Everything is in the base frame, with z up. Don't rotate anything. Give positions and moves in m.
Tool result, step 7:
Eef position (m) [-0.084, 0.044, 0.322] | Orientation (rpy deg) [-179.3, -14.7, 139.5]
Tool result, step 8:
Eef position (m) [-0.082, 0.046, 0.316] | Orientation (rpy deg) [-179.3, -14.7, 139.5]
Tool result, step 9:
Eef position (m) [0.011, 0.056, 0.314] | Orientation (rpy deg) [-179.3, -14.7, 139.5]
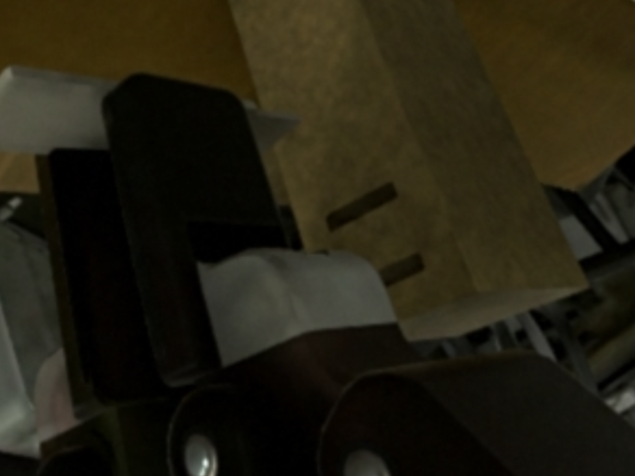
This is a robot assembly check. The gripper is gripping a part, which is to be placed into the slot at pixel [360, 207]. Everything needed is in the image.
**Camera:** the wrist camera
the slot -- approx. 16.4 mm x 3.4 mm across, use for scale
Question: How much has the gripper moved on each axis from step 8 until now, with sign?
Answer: [0.093, 0.010, -0.002]
